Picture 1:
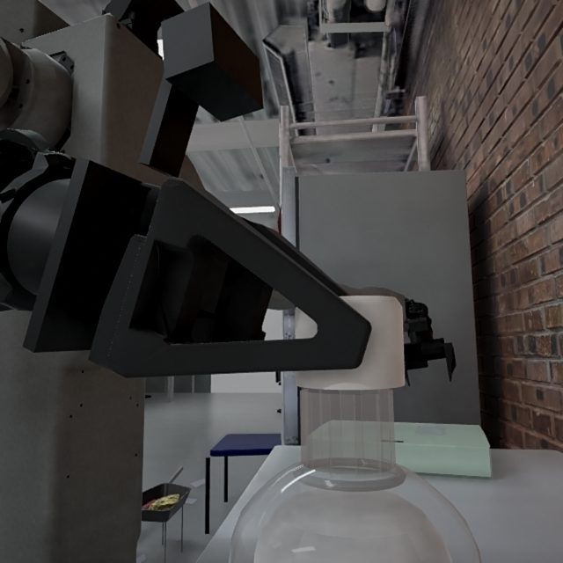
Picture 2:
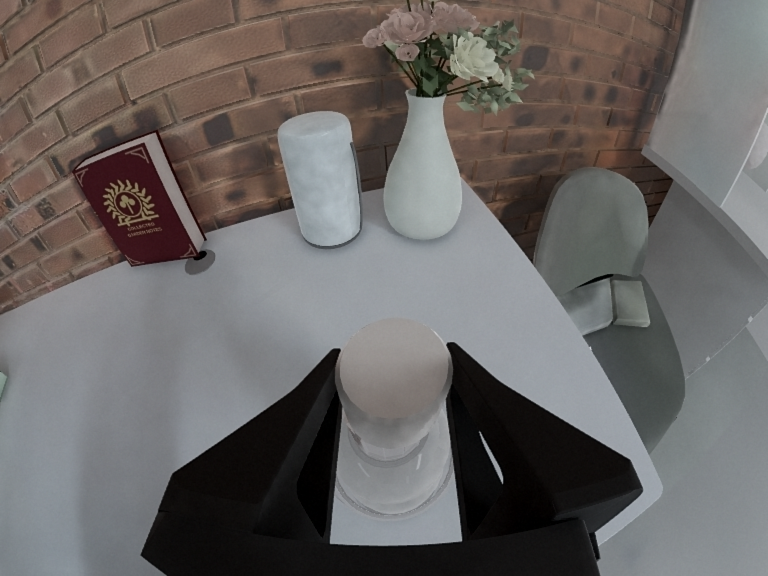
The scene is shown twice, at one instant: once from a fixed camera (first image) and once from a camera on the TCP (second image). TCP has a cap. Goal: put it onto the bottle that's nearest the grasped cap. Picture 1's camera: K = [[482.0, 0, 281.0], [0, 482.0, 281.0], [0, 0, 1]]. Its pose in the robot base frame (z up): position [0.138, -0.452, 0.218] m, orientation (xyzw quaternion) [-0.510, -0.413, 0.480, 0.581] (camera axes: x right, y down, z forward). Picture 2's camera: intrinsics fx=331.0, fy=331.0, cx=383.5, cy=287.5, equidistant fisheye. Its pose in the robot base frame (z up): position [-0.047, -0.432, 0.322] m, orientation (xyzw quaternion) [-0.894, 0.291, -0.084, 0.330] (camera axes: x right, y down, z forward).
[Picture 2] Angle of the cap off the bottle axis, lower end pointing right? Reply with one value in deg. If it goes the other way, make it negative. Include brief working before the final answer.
Lower end at x=393, y=399
20 mm back along its center line: x=393, y=378
If it were straight, that would be at x=392, y=378
The difference has a component of 1.4 px right
At about 3.15 px/mm, that's 1.4 / 3.15 = 0.4 mm
Its top leans asin(0.4 / 20) = 1° that way, so its lower end points left
=> -1
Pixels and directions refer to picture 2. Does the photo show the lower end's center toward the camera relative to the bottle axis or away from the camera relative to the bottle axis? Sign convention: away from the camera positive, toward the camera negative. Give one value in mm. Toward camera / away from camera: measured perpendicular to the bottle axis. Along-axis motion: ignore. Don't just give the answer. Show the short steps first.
Picture 2: lower end at x=393, y=399, bottle at x=386, y=406
Picture 1: lower end at x=348, y=384, bottle at x=346, y=390
Let g be the gap along the axis, d the offset away from picture 2's camera, and s the offset to the right in picture 2
s ≈ 2.9 mm
In picture 2 it looks 2.2 mm out along the axis: 0.33 g + 0.94 d - 0.03 s = 2.2
In picture 1 it looks 2.1 mm out along the axis: 1.0 g - 0.02 d - 0.08 s = 2.1
Solving: g = 2.4 mm, d = 1.6 mm
=> 1.6
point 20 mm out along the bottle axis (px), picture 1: x=344, y=332
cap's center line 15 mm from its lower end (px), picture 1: x=347, y=340
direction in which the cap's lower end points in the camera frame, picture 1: [0.02, 0.99, -0.12]
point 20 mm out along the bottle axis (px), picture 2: x=383, y=386
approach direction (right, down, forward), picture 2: [0.04, 0.64, 0.77]
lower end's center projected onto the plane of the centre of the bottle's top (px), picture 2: x=393, y=402
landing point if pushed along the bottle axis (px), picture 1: x=349, y=391
